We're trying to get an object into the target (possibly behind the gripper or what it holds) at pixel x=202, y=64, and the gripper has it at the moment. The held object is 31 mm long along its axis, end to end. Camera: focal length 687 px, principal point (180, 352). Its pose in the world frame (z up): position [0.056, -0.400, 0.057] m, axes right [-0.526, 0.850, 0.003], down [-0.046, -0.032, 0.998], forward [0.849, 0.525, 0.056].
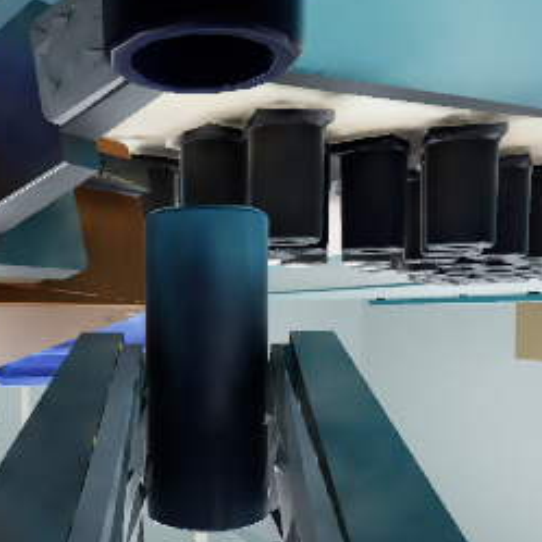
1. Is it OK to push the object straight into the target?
No. Move the object 3.5 mm nearer to the camera. Then guide it straight in.
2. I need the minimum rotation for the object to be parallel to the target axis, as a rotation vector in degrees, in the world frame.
[0, 1, 0]
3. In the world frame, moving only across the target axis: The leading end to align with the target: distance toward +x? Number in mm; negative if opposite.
-2.7
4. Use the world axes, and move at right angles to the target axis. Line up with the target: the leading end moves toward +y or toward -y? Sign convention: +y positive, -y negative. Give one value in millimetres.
-2.2
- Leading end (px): (206, 214)
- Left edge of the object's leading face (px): (144, 215)
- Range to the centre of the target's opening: 7.1 cm
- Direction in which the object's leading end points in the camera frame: [0.00, -1.00, -0.04]
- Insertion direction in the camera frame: [0.00, -1.00, -0.06]
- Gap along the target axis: 13.7 mm
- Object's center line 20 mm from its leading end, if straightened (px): (206, 409)
